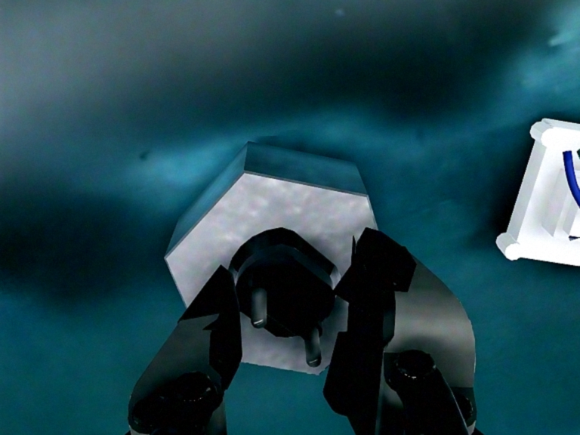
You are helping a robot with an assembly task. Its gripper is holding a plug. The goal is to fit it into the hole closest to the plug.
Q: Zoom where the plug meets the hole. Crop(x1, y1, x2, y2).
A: crop(210, 140, 430, 360)
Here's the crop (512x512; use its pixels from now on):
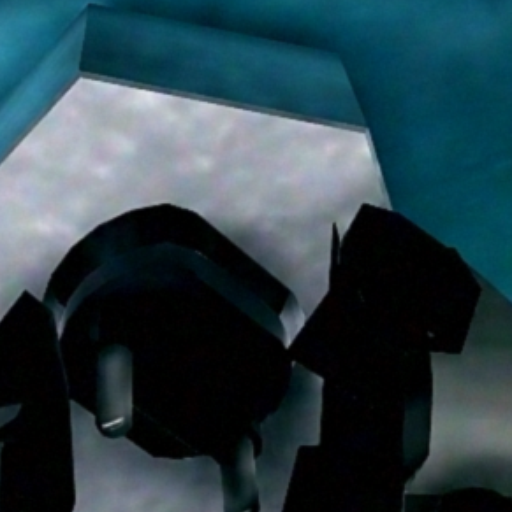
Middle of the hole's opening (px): [171, 326]
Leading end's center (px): [173, 338]
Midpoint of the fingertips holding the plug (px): [174, 344]
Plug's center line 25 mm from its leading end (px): [178, 460]
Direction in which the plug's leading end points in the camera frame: [-0.03, -0.45, 0.89]
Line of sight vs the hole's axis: 26.9°
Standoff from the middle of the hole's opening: 3.3 mm
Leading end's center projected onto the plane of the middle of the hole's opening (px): [173, 326]
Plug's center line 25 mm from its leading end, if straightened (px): [176, 443]

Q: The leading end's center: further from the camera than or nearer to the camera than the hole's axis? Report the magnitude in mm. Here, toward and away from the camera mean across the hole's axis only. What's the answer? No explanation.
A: 0.0 mm

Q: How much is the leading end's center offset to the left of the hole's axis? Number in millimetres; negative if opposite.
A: -0.2

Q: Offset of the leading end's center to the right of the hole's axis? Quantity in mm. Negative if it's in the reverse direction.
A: +0.2

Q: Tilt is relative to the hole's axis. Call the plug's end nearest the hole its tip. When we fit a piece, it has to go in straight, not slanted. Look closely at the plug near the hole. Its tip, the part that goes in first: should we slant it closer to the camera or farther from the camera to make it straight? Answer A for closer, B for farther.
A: B

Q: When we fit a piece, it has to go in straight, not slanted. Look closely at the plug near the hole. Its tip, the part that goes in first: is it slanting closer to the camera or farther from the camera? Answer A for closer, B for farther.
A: A
